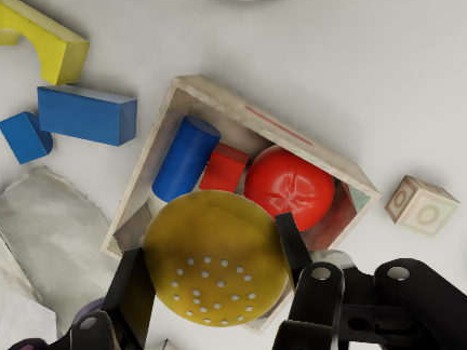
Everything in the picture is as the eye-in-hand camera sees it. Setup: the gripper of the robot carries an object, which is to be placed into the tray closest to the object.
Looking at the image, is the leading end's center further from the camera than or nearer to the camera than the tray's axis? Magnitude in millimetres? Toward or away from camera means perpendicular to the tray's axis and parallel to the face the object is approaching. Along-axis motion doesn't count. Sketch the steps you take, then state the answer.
Leading end at [216, 255], tray at [224, 226]
Gap along the axis ≈ 55.4 mm
Pushed straight in, it lands at [233, 208]
Its miss has a component of 19.9 px nearer to the camera
Scale that way ≈ 1.45 px/mm
Offset = 19.9 / 1.45 = 13.7 mm
So: nearer, 13.7 mm

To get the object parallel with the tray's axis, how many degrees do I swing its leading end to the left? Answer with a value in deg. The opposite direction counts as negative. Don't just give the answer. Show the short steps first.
Leading end at [216, 255]
20 mm back along its center line: [207, 280]
If it were straight, that would be at [207, 280]
The difference has a component of 0.1 px to the left
At about 2.46 px/mm, that's 0.1 / 2.46 = 0.0 mm
Its rear end leans asin(0.0 / 20) = 0° that way
So: 0

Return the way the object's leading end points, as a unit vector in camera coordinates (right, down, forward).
[0.18, -0.42, 0.89]
